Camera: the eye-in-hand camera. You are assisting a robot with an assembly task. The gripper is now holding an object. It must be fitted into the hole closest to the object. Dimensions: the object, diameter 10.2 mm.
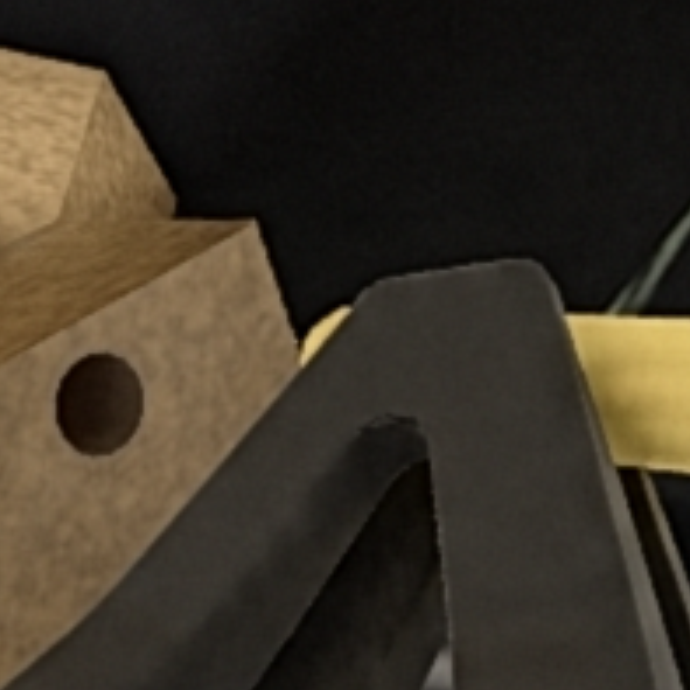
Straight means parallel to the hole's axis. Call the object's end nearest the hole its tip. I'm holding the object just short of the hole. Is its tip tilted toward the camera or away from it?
Toward the camera.
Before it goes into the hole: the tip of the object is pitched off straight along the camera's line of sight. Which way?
Toward the lens
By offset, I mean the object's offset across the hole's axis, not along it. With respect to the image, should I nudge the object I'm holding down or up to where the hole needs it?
down
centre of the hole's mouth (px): (100, 404)
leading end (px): (322, 362)
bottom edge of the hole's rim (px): (91, 457)
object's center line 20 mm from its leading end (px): (532, 383)
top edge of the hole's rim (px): (109, 352)
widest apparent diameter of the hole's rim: 105 px
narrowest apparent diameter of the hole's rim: 88 px
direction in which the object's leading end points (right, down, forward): [-0.79, 0.07, 0.61]
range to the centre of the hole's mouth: 12.5 cm
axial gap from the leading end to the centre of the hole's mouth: 32.5 mm
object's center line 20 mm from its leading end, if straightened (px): (514, 382)
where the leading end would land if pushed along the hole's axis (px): (107, 333)
